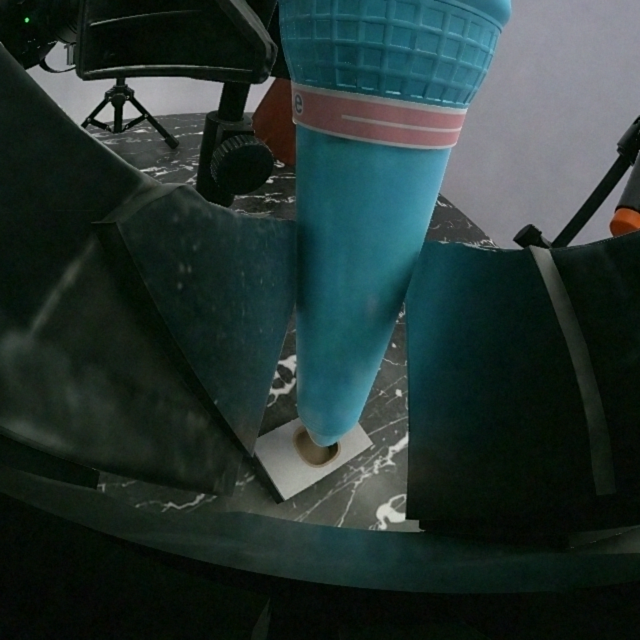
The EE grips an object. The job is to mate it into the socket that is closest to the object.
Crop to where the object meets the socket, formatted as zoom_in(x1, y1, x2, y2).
zoom_in(250, 340, 420, 510)
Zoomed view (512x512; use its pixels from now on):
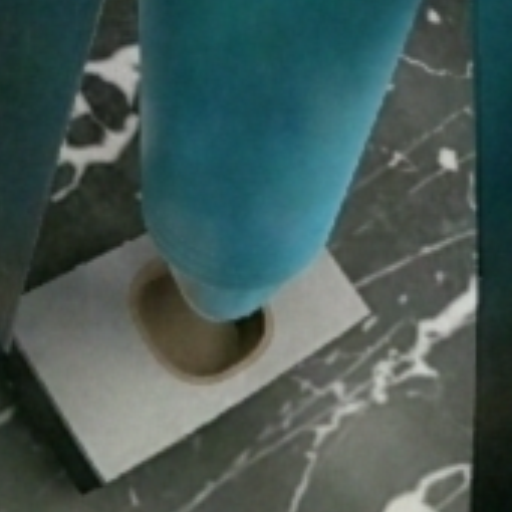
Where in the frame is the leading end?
(222, 284)
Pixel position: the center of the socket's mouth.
(202, 311)
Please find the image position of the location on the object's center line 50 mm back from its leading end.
(245, 165)
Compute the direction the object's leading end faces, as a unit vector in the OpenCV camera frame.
[-0.06, 0.67, 0.74]
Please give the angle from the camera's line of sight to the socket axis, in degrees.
25°
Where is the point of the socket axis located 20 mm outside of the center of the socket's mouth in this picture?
(235, 282)
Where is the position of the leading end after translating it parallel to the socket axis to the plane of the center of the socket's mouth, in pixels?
(206, 299)
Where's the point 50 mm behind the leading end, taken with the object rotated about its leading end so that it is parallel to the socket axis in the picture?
(328, 185)
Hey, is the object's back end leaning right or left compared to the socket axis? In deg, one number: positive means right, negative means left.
-15
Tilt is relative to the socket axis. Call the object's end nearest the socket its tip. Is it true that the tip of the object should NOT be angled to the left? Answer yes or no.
no
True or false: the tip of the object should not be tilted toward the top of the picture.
False
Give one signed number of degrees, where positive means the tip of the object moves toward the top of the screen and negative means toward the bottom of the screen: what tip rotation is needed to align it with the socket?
3
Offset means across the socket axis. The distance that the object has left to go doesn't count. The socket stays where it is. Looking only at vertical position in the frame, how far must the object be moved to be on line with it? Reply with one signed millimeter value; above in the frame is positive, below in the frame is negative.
-2.8 mm
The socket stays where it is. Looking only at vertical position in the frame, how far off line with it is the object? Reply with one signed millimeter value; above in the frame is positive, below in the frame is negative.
+2.8 mm
